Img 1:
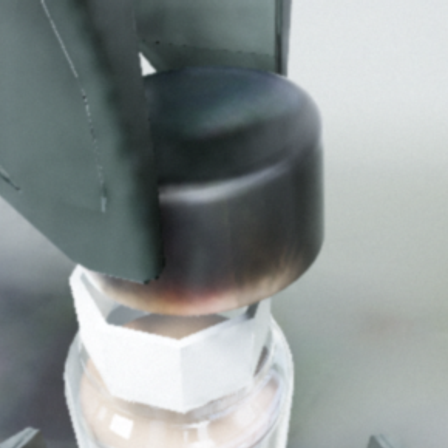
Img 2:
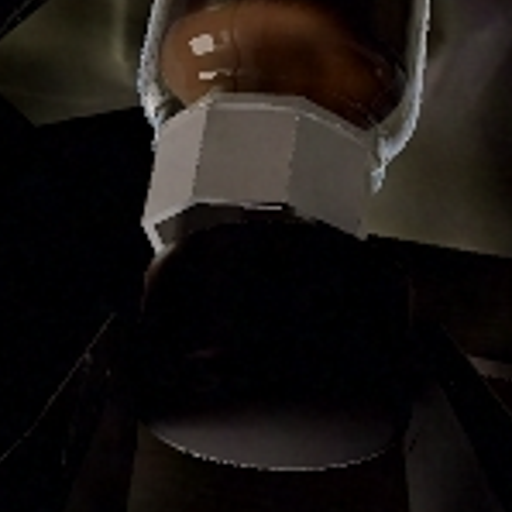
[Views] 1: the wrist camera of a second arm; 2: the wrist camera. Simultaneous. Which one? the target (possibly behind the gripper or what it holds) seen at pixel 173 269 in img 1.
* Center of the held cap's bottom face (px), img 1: [200, 236]
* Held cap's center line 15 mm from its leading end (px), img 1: [189, 146]
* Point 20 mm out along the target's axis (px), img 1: [167, 161]
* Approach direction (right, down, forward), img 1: [0.02, 0.65, 0.76]
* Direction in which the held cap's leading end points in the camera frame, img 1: [0.11, 0.73, 0.67]
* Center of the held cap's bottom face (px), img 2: [277, 293]
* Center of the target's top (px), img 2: [254, 251]
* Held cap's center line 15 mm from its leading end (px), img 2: [270, 392]
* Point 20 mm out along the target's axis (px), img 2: [232, 390]
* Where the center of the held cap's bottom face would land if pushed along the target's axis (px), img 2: [282, 263]
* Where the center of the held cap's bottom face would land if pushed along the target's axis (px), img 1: [201, 258]
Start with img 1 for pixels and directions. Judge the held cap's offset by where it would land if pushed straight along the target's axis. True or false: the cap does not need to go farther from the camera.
True
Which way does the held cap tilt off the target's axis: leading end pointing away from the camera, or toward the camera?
Toward
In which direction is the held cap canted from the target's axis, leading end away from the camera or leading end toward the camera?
Toward
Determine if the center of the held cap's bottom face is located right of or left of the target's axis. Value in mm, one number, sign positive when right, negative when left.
4.4
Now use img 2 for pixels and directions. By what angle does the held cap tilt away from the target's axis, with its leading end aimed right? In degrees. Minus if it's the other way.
-3
